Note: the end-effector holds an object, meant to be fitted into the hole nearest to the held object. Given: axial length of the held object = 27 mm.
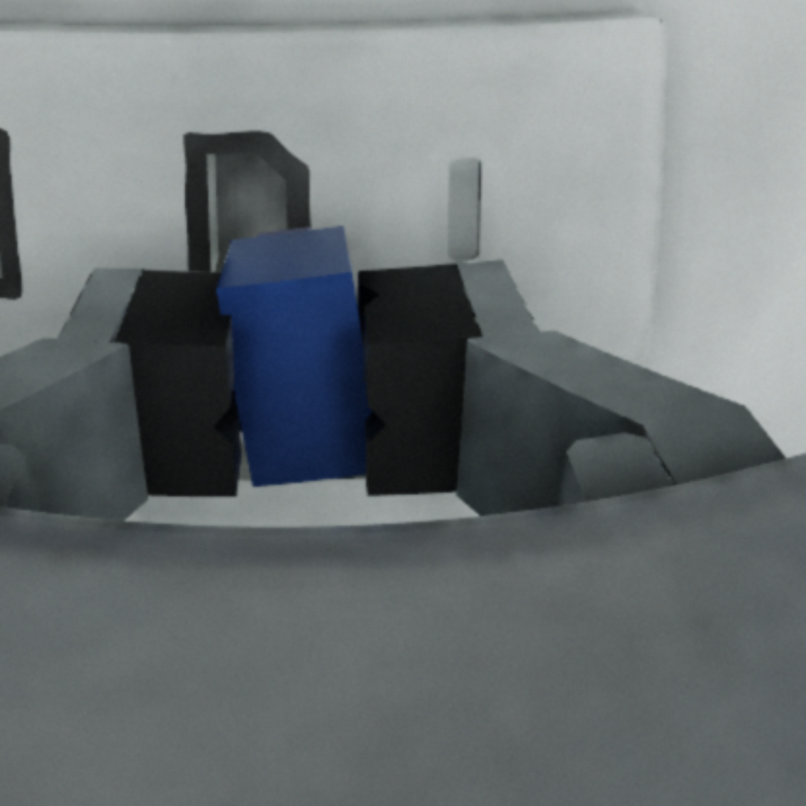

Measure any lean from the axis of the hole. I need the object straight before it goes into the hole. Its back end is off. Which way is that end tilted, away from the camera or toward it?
Toward the camera.
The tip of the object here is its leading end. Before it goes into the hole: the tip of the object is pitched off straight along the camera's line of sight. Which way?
Away from the lens
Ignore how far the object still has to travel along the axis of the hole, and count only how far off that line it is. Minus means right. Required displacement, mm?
7 mm
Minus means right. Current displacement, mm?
-7 mm
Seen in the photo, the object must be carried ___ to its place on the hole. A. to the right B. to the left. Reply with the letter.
B
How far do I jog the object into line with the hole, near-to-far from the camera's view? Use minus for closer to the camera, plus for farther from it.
-6 mm
